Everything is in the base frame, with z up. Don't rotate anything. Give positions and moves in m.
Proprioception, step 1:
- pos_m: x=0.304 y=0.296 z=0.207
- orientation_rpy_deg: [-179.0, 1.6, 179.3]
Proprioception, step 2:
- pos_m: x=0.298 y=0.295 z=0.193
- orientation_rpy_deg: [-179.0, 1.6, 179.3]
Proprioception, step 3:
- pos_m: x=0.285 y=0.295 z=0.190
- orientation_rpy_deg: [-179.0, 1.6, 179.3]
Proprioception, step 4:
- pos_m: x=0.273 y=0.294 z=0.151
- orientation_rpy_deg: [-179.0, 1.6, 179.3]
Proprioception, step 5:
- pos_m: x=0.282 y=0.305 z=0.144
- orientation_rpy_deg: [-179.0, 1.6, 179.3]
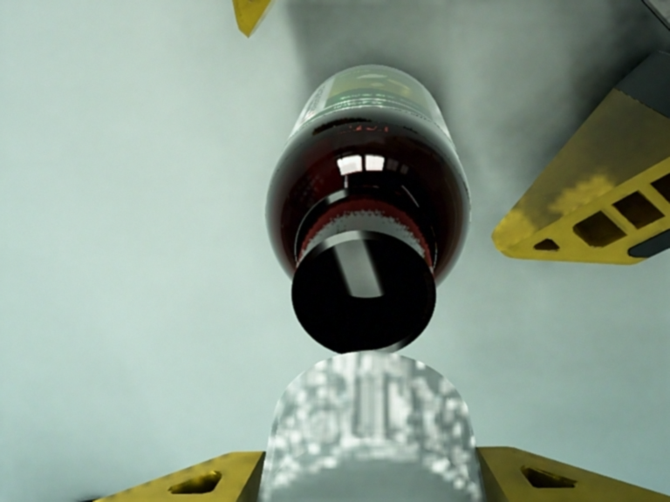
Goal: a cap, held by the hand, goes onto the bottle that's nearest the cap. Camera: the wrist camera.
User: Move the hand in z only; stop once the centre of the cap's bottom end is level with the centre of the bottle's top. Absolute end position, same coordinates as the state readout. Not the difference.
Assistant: x=0.282 y=0.305 z=0.121
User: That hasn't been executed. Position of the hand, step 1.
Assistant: x=0.304 y=0.296 z=0.207
